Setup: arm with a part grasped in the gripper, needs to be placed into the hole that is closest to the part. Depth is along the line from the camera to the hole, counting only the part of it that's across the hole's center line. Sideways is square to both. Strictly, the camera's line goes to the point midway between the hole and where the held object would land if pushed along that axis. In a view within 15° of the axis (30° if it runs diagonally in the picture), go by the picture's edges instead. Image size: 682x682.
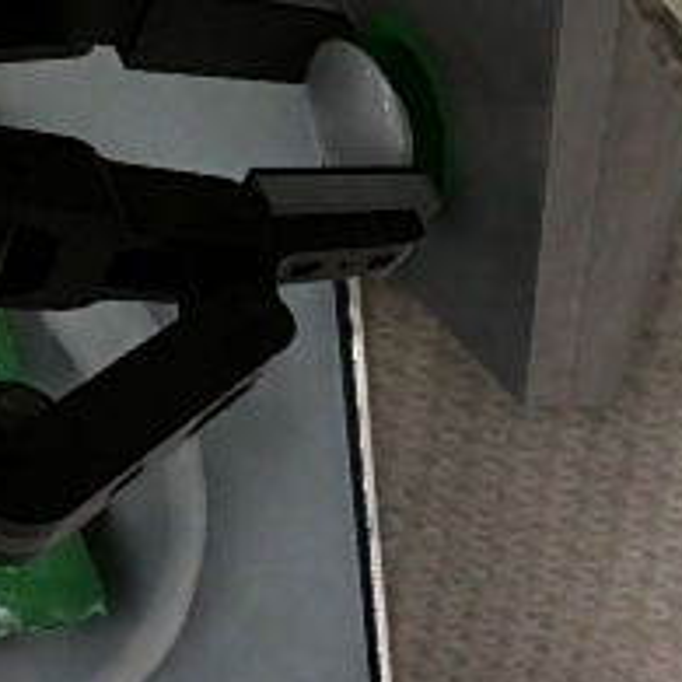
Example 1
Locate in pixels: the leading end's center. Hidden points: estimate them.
(382, 127)
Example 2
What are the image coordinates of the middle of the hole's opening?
(406, 123)
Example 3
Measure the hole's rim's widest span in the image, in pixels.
172 px
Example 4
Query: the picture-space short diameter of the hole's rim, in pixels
67 px
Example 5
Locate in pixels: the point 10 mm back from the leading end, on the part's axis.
(338, 125)
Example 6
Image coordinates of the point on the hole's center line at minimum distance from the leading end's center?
(386, 122)
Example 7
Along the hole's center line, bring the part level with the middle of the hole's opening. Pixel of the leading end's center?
(402, 128)
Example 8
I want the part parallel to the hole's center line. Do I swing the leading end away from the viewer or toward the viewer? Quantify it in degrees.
toward, 9°
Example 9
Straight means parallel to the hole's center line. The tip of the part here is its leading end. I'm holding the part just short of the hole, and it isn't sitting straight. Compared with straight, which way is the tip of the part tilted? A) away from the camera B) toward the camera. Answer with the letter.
A
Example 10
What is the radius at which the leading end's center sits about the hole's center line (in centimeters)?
0.3 cm
